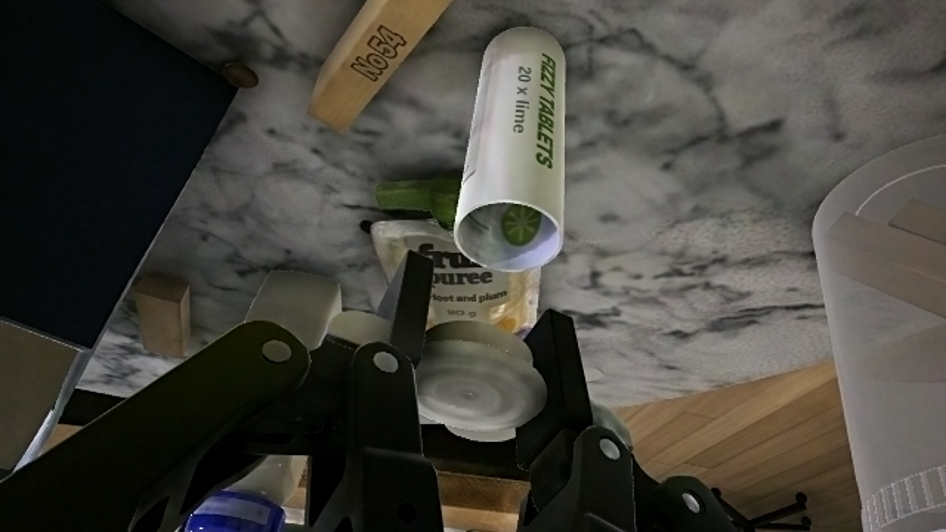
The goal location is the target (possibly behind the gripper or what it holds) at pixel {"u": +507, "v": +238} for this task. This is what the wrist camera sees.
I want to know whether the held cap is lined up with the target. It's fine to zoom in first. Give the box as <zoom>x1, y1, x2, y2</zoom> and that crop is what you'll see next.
<zoom>320, 170, 630, 480</zoom>
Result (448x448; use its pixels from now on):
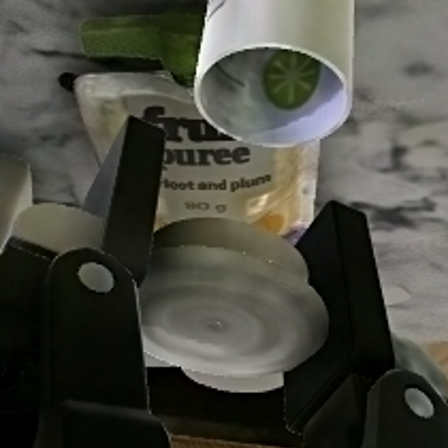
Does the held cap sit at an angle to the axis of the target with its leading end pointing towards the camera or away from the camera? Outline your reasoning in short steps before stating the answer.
If it were straight, the held cap would be seen about 61° from end-on
It's seen about 58° from end-on
Its back end leans 61 - 58 = 3° towards the camera, so its leading end points away from the camera
Answer: away
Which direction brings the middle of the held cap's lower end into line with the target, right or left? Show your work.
Leading end at (225, 267), target at (272, 98)
Gap along the axis ≈ 35.5 mm
Pushed straight in, it lands at (243, 102)
Its miss has a component of 28.0 px left
Scale that way ≈ 5.3 px/mm
Offset = 28.0 / 5.3 = 5.3 mm
Answer: right
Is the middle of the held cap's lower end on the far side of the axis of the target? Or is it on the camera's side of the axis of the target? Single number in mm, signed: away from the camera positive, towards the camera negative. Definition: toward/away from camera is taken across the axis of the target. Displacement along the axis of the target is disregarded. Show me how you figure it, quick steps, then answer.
Leading end at (225, 267), target at (272, 98)
Gap along the axis ≈ 35.5 mm
Pushed straight in, it lands at (243, 102)
Its miss has a component of 6.9 px away from the camera
Scale that way ≈ 3.42 px/mm
Offset = 6.9 / 3.42 = 2.0 mm
Answer: 2.0
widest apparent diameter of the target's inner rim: 149 px
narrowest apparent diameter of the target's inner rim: 96 px
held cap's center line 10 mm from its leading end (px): (215, 321)
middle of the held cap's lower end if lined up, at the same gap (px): (257, 264)
